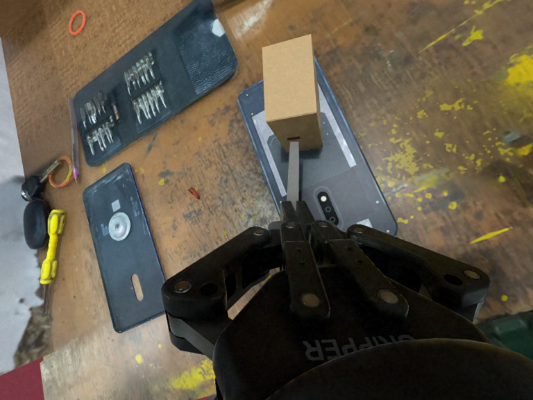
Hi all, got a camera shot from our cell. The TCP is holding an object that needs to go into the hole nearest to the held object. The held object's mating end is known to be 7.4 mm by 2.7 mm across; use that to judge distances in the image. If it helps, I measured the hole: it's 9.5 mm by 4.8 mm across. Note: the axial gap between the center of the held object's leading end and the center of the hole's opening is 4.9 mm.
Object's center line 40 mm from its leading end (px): (292, 198)
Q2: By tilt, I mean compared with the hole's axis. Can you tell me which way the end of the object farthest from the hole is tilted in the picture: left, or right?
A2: Left
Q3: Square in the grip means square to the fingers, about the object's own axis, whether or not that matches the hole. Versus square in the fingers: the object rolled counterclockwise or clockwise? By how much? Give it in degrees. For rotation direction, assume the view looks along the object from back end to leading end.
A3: Can't tell exactly from this view: somewhere between 10 degrees clockwise and 34 degrees counterclockwise. I'd look again from closer, or from another side.
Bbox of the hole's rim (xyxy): [286, 136, 300, 140]
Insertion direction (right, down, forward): [-0.04, -0.99, 0.12]
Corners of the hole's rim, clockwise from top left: (286, 138), (299, 136), (300, 138), (287, 140)
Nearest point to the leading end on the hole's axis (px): (293, 145)
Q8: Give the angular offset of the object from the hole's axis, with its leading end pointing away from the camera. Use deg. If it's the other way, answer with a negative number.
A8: -20
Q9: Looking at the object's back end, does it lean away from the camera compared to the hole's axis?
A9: Yes
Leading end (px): (294, 141)
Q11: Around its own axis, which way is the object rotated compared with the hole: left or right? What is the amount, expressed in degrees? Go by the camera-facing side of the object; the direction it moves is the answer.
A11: Unclear from this view: somewhere between 14 degrees left and 29 degrees right. I'd look again from closer, or from another side.
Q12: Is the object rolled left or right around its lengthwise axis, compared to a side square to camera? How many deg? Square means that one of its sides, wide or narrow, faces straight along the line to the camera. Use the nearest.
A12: Unclear from this view: probably between 6 degrees right and 49 degrees right. A closer look or another angle would help.
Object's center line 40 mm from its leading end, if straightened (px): (297, 199)
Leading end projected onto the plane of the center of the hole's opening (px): (293, 134)
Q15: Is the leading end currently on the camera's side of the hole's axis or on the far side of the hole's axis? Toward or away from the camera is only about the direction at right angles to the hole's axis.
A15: Camera's side
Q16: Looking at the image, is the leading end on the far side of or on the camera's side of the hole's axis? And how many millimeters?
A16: Camera's side, 6.3 mm
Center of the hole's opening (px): (293, 138)
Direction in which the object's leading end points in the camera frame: [0.00, -0.97, -0.23]
